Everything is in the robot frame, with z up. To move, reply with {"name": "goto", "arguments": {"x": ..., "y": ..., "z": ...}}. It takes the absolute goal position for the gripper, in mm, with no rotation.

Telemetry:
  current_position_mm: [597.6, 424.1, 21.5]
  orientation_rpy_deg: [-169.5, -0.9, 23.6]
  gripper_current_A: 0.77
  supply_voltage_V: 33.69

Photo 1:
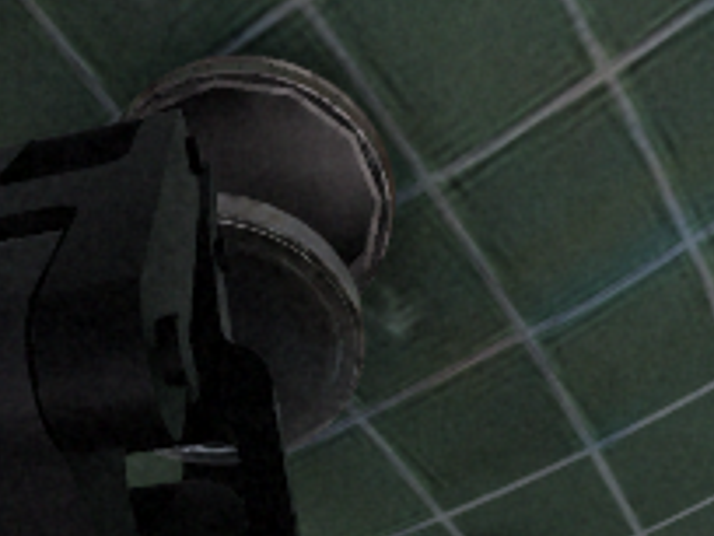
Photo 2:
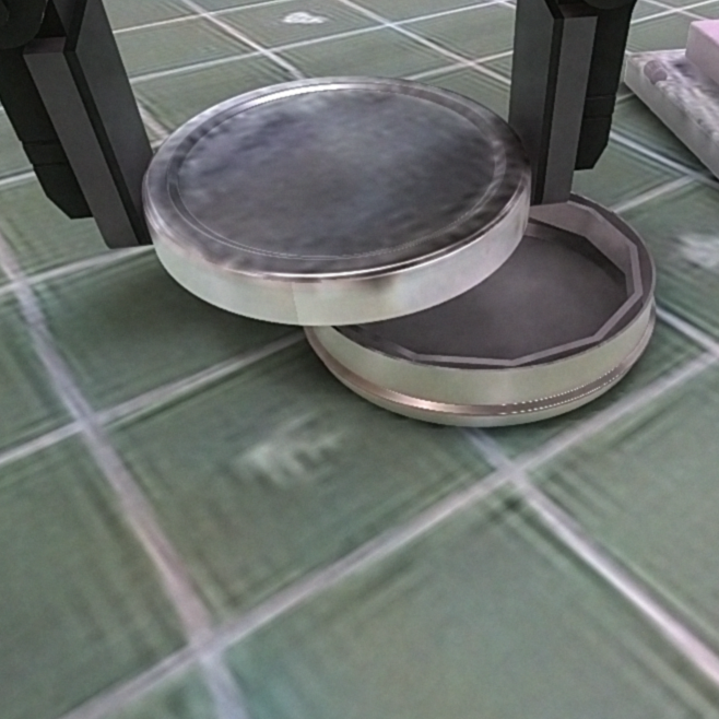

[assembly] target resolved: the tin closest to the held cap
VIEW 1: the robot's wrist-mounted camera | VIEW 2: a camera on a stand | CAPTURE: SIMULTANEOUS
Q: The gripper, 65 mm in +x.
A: {"name": "goto", "arguments": {"x": 662.6, "y": 424.1, "z": 21.5}}
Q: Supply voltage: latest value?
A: 33.69 V
